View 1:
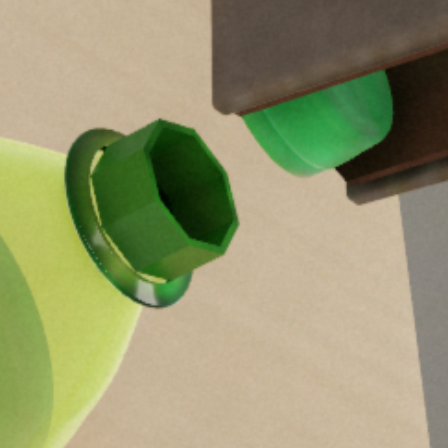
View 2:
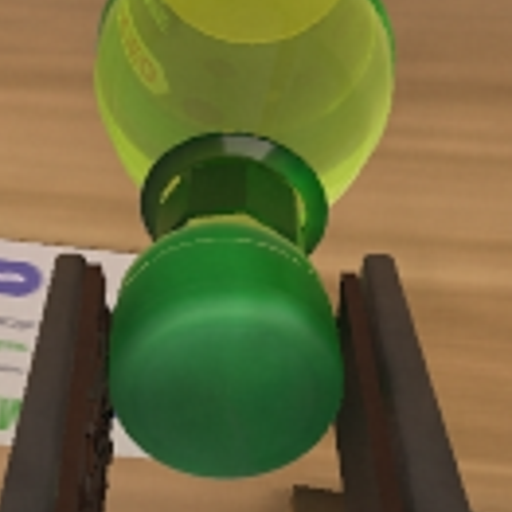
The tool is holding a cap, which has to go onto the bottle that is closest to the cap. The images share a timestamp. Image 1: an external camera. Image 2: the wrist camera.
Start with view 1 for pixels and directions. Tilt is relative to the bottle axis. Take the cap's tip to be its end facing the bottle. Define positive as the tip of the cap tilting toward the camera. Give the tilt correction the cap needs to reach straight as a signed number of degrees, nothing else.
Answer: -7

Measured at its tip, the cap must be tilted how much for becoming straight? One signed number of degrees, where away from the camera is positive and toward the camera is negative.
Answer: +7°

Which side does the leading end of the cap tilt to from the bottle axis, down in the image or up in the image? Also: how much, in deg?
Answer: 1 degree down

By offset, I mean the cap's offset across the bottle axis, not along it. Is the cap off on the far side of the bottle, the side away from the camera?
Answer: Yes
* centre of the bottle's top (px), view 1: [191, 186]
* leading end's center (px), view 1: [270, 97]
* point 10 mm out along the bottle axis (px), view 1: [238, 162]
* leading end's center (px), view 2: [221, 310]
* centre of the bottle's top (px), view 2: [228, 266]
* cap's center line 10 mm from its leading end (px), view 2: [224, 364]
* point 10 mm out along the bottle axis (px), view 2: [225, 314]
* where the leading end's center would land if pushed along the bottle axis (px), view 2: [227, 223]
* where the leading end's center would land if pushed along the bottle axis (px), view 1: [186, 141]
